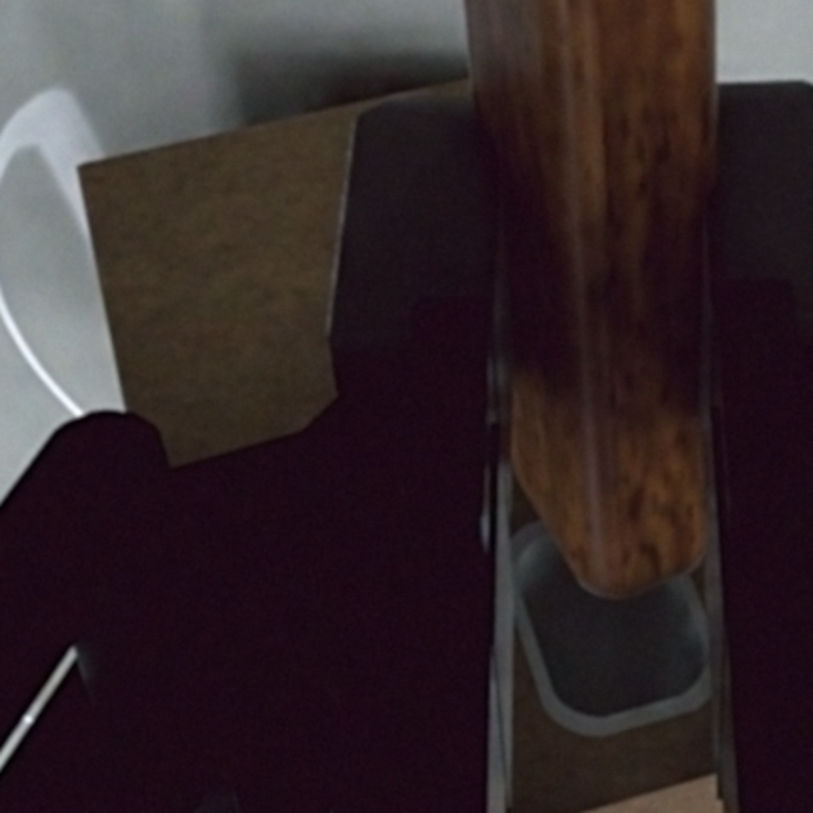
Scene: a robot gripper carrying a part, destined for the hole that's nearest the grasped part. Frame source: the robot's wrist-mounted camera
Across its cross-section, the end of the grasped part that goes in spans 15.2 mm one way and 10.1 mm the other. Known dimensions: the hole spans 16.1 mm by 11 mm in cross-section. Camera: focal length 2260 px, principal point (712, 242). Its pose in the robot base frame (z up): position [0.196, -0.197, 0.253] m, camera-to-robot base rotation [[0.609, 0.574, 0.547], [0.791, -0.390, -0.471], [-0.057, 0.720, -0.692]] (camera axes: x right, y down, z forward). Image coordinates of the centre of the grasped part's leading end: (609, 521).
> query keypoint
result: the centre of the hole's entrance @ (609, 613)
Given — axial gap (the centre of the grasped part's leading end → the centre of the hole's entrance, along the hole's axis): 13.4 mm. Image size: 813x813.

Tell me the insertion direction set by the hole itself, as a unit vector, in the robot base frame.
[0.79, -0.61, 0.00]
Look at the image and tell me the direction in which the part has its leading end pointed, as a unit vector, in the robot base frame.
[0.79, -0.62, -0.01]
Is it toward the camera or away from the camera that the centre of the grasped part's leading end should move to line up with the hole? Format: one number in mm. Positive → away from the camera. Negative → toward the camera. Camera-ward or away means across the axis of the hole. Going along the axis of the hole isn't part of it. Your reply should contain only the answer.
2.0
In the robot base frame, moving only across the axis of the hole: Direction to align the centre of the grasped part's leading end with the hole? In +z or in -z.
-z
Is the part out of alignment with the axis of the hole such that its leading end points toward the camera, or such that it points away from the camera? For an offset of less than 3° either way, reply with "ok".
ok
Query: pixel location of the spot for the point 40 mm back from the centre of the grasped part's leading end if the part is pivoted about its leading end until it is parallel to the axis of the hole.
(587, 67)
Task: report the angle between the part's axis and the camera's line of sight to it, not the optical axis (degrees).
36.5°
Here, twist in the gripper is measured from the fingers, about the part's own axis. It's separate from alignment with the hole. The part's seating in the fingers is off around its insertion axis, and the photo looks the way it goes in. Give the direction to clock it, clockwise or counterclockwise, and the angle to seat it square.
clockwise, 25.5°
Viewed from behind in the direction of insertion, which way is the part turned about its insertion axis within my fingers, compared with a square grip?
Anticlockwise
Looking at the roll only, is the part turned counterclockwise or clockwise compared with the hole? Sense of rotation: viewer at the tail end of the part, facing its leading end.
counterclockwise
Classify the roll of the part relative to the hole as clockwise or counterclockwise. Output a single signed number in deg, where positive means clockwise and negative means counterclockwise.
-9.7
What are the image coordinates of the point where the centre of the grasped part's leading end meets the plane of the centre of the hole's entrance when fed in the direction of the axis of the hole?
(615, 636)
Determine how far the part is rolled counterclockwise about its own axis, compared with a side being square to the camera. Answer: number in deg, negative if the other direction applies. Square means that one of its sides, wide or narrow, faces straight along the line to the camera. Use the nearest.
24.5
